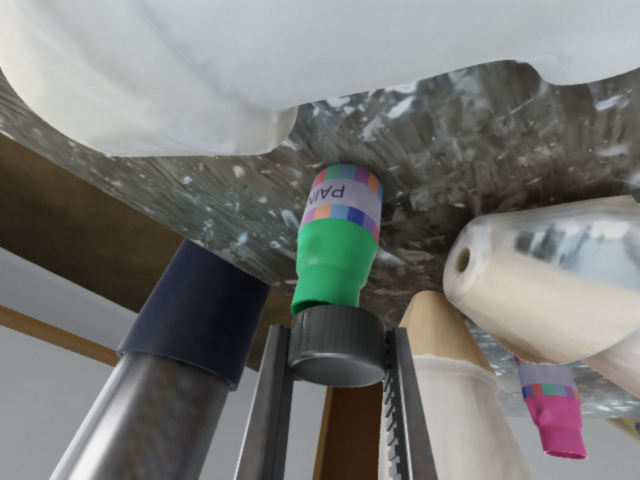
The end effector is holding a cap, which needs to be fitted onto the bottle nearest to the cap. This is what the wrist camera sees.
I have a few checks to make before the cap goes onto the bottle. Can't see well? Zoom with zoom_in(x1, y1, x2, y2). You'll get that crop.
zoom_in(250, 230, 470, 450)
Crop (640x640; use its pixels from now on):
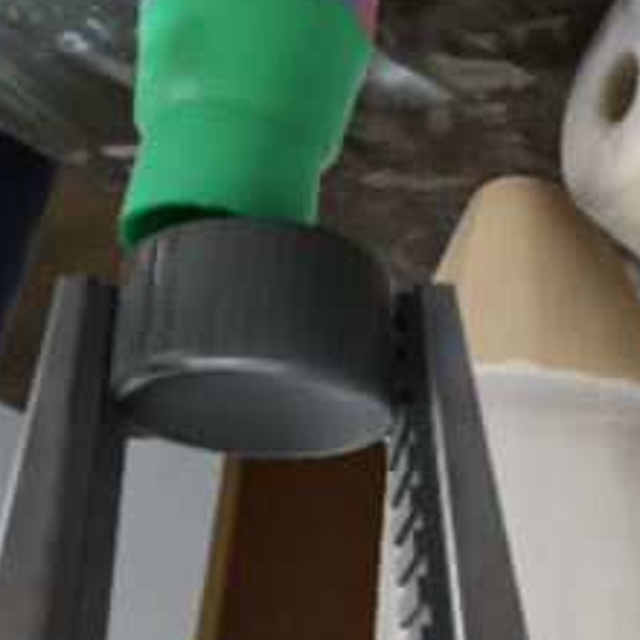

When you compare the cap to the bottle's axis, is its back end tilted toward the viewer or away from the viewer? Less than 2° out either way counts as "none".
none

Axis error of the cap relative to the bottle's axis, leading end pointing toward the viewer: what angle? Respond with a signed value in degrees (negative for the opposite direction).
-1

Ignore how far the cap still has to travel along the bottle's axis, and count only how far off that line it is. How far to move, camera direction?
8 mm away from the camera.

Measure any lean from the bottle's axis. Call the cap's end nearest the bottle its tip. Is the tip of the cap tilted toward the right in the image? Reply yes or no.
no

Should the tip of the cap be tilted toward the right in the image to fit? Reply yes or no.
yes

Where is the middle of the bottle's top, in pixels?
(212, 250)

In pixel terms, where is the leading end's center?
(256, 281)

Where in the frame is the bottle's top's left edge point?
(116, 231)

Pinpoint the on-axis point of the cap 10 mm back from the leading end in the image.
(253, 356)

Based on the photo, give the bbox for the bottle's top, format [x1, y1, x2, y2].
[117, 200, 310, 293]

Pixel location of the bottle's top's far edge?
(207, 289)

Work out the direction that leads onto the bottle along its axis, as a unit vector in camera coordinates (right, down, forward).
[0.18, -0.76, 0.62]

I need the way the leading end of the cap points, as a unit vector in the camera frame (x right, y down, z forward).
[0.07, -0.76, 0.64]

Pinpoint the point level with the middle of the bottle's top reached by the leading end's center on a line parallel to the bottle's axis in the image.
(263, 236)
